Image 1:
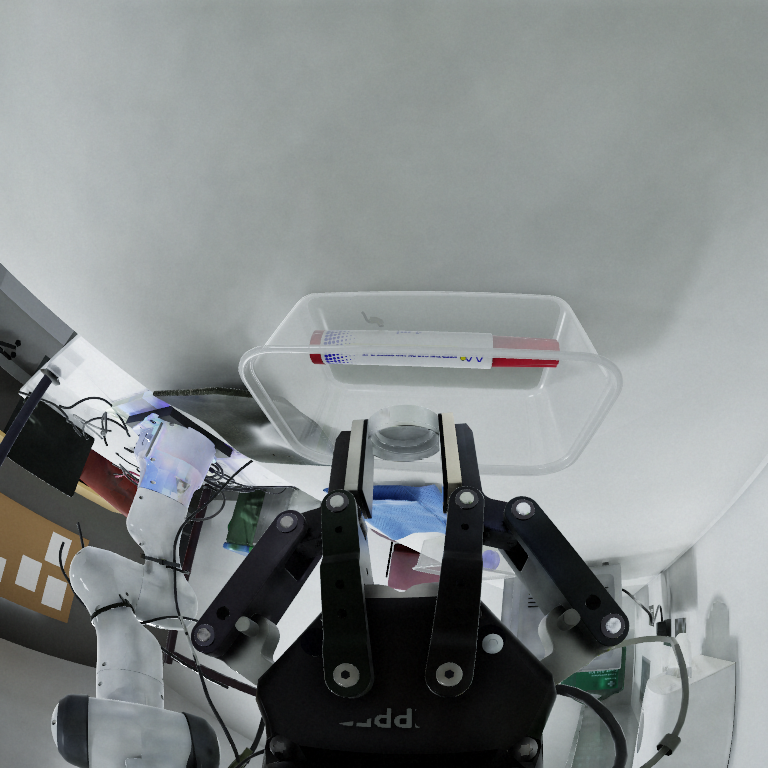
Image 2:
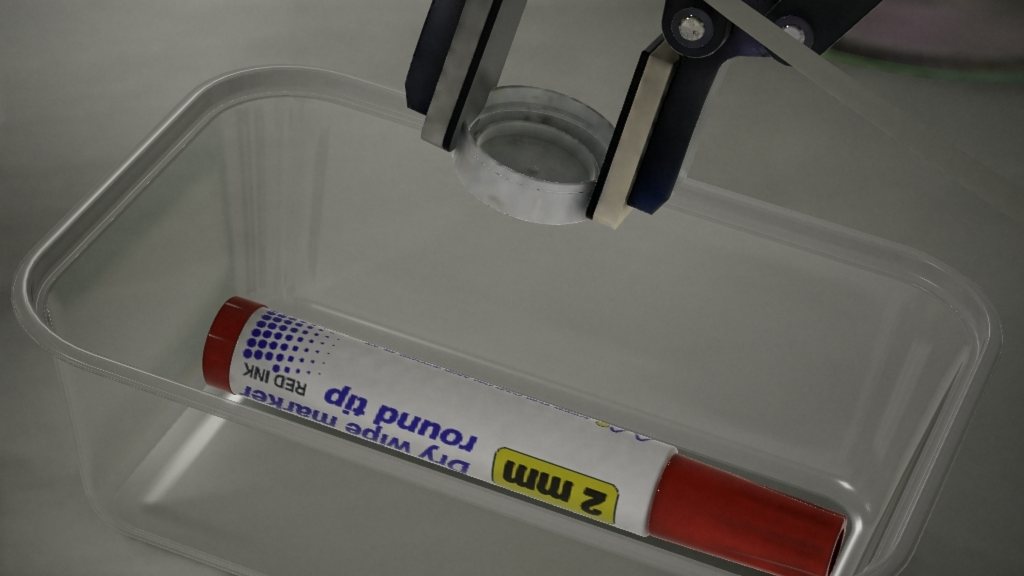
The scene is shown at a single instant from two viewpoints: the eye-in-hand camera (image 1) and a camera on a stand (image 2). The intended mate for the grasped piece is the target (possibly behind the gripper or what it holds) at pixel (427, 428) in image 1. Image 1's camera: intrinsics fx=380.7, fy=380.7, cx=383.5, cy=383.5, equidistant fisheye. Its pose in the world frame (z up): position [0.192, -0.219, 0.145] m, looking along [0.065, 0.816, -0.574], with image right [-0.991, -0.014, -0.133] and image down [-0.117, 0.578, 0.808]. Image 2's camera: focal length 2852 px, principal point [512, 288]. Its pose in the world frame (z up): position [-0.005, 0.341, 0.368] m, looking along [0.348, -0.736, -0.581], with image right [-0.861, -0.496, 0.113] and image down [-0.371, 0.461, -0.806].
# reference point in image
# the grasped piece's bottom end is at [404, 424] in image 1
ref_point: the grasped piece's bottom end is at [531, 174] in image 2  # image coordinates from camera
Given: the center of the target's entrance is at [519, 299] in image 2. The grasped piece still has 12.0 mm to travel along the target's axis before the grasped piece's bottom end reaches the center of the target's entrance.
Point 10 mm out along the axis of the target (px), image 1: [425, 446]
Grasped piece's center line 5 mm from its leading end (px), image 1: [404, 435]
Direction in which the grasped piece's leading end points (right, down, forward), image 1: [0.01, -0.79, 0.61]
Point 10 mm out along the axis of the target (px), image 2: [525, 256]
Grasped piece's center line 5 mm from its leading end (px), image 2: [537, 154]
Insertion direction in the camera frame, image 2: [-0.11, 0.81, 0.58]
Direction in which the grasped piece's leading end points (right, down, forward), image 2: [-0.24, 0.77, 0.59]
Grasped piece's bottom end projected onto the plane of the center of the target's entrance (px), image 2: [524, 225]
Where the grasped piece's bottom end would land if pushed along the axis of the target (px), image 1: [406, 401]

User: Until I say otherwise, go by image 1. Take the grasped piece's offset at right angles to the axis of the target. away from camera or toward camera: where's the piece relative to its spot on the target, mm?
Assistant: toward camera, 22.2 mm

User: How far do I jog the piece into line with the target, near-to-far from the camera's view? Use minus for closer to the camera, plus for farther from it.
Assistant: +22.2 mm

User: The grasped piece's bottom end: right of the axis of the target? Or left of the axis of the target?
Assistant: Left

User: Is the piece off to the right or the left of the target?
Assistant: It's off to the left.

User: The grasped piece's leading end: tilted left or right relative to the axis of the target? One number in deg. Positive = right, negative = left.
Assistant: -7

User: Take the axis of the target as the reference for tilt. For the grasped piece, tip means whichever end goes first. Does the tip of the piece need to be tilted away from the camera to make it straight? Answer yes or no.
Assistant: no

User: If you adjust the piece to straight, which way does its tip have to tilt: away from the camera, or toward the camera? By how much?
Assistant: Toward the camera, 2 degrees

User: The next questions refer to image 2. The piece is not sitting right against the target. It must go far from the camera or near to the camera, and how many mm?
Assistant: Near to the camera, by 24.6 mm.

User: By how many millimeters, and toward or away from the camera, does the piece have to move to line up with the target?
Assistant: 24.6 mm toward the camera.

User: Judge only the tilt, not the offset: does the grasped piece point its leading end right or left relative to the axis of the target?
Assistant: Left

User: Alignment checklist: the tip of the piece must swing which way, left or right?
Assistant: right
